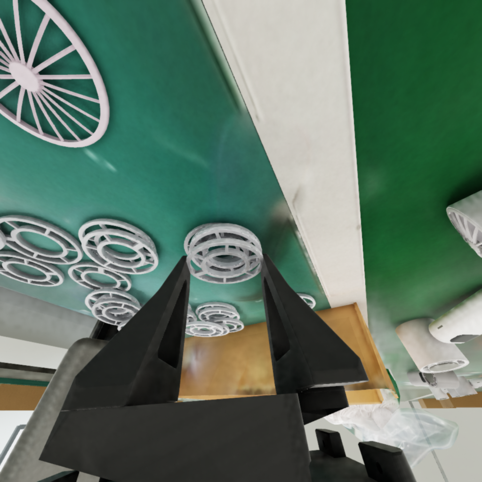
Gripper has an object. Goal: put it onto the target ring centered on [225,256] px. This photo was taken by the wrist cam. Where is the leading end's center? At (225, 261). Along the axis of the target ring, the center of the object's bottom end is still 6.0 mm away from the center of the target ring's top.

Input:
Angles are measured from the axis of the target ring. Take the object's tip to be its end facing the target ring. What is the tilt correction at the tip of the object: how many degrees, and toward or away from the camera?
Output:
3° away from the camera
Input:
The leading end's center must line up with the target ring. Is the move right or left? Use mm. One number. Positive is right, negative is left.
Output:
-0.2
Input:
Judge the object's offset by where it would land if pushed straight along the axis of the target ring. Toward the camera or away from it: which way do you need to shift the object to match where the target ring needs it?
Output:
Away
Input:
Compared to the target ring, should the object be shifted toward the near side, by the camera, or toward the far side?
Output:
Toward the far side, 2.3 mm.
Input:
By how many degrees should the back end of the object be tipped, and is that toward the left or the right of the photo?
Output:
4°, toward the left.
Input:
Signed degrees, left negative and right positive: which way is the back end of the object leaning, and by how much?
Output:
+4°
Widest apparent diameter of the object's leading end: 74 px
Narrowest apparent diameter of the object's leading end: 40 px
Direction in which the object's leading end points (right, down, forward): [-0.05, -0.78, 0.62]
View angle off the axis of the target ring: 53°
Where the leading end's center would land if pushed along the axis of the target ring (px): (226, 254)
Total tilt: 5°
